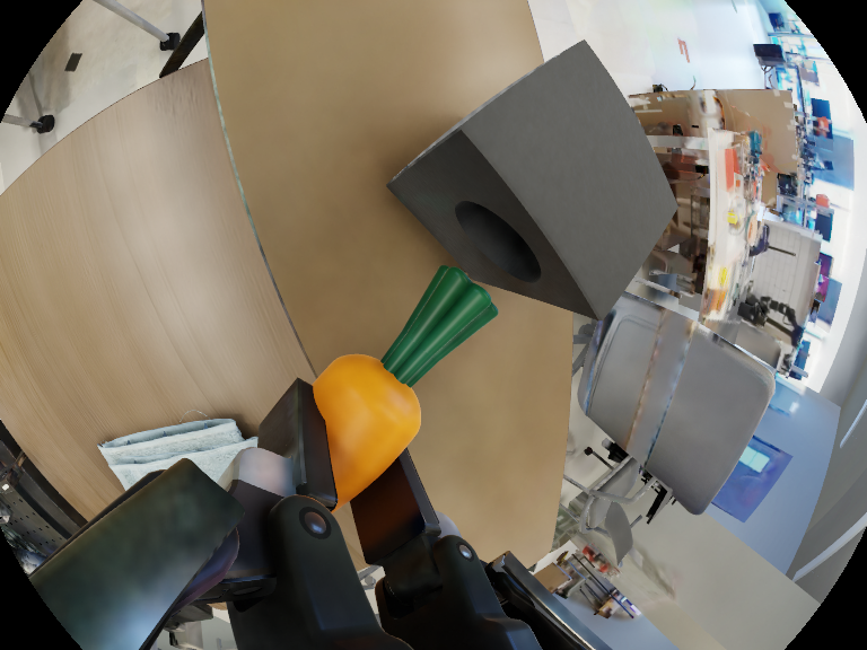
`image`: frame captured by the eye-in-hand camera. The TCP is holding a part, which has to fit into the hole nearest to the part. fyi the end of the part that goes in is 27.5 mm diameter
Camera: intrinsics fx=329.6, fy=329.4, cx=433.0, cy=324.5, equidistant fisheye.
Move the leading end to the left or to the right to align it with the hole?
left
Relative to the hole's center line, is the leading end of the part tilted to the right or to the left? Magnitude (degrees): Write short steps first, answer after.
Leading end at (472, 285)
50 mm back along its center line: (352, 423)
If it were straight, that would be at (348, 419)
The difference has a component of 5.8 px to the right
At about 3.65 px/mm, that's 5.8 / 3.65 = 1.6 mm
Its tail end leans asin(1.6 / 50) = 2° that way, so its leading end points to the left
So: left, 2 degrees
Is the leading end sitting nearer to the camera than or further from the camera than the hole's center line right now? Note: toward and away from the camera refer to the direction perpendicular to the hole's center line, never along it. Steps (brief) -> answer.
Leading end at (472, 285), hole at (496, 243)
Gap along the axis ≈ 12.1 mm
Pushed straight in, it lands at (501, 254)
Its miss has a component of 4.2 px further from the camera
Scale that way ≈ 1.22 px/mm
Offset = 4.2 / 1.22 = 3.4 mm
So: further
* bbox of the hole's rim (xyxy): [454, 201, 541, 282]
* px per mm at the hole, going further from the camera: 1.3
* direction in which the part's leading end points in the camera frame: [0.66, -0.75, 0.04]
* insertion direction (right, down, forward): [0.68, -0.73, 0.04]
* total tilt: 2 degrees
